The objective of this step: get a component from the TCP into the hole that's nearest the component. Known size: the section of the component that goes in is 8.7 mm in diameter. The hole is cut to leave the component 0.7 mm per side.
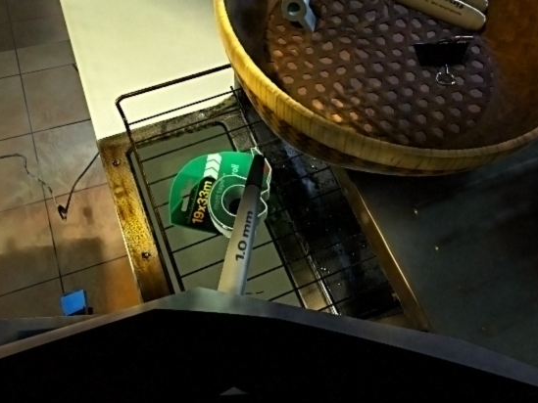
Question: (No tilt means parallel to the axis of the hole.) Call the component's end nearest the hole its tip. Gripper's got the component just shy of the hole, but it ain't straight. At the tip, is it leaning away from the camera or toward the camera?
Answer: Away
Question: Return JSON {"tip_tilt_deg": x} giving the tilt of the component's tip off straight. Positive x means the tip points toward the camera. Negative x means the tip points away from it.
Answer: {"tip_tilt_deg": -10.3}
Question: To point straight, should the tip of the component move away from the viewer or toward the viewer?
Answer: toward
